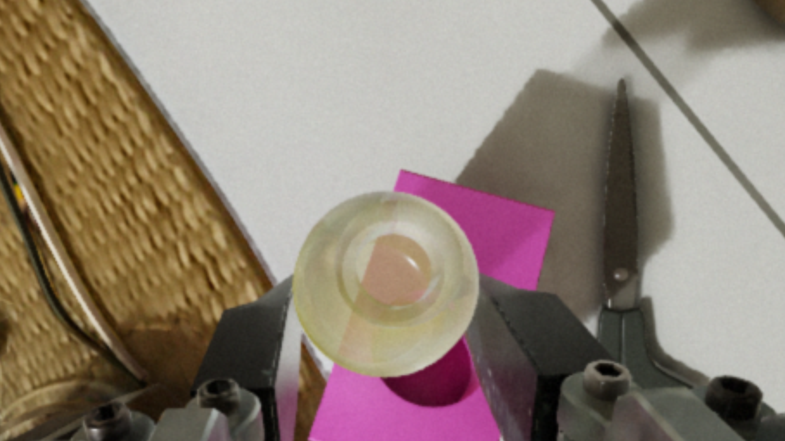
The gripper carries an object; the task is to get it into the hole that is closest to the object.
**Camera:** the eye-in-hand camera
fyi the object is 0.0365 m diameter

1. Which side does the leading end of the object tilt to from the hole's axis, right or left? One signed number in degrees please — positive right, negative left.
-1.0

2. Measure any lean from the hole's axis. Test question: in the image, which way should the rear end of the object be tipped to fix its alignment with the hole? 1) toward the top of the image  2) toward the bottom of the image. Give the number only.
1

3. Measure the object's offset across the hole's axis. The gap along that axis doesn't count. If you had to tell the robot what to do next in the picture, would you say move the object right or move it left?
I'd say move it right.

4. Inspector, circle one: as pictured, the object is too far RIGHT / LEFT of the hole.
Left

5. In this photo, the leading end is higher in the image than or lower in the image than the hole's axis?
higher

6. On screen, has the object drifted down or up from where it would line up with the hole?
Up

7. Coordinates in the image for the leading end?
(370, 303)

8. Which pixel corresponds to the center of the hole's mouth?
(431, 346)

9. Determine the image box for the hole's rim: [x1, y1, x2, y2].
[371, 289, 492, 407]

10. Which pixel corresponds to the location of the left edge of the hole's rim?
(370, 347)

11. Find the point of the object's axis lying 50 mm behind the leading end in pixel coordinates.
(380, 289)

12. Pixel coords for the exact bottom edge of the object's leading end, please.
(371, 358)

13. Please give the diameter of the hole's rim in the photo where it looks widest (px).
123 px

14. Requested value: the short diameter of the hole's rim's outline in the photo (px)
116 px

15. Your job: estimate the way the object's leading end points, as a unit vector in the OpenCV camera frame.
[0.04, 0.08, 1.00]

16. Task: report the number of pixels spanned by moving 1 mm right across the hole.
3.2

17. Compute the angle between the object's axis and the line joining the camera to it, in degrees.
4.2 deg

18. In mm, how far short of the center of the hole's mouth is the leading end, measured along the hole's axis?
Can't tell exactly when looking along the axis: about 0 to 11 mm. A side view would settle it.

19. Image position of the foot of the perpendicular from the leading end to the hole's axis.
(433, 342)

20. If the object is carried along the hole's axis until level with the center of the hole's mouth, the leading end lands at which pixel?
(370, 308)

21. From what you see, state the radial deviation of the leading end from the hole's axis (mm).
22.4 mm
